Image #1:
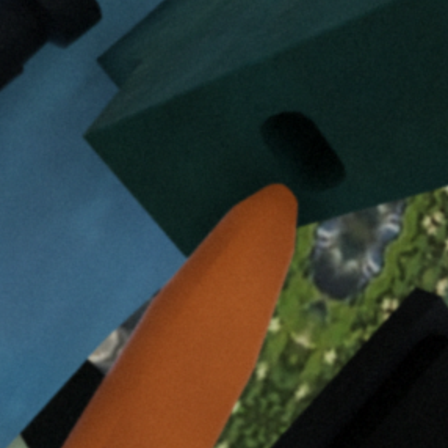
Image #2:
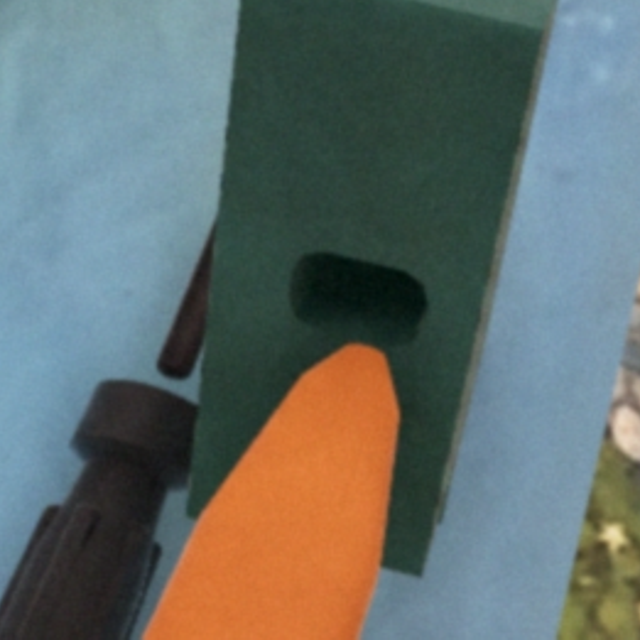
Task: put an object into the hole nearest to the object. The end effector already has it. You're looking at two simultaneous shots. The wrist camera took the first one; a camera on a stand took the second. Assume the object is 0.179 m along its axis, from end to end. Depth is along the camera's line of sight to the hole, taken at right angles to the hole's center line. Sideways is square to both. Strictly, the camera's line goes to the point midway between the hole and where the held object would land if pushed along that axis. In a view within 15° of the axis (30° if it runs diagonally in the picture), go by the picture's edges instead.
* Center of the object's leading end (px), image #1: (281, 196)
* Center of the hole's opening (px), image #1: (303, 152)
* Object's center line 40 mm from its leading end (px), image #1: (161, 408)
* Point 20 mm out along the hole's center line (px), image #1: (262, 238)
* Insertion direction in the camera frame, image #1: [0.32, -0.62, 0.72]
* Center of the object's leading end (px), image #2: (363, 363)
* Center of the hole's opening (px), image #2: (357, 299)
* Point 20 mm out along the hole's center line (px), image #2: (310, 396)
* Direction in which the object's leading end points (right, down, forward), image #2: [0.16, -0.49, 0.86]
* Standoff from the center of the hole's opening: 6.3 mm
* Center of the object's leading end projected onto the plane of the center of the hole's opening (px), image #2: (375, 334)
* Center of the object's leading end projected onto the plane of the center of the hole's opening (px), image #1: (292, 171)
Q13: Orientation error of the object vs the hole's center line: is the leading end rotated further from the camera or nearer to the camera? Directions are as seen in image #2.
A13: Nearer
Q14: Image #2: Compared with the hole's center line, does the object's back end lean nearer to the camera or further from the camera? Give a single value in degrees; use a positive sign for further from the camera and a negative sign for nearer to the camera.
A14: 5
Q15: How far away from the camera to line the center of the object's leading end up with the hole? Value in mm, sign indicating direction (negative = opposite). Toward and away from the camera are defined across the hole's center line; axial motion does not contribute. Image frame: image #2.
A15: -3.3
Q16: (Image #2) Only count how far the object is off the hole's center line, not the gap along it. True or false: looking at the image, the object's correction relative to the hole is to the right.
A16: False
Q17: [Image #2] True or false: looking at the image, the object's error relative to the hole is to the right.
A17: True
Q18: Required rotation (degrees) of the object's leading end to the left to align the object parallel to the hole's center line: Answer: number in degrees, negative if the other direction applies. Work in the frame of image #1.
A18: 3
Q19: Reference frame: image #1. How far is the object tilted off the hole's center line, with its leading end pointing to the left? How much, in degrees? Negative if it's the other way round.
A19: -3
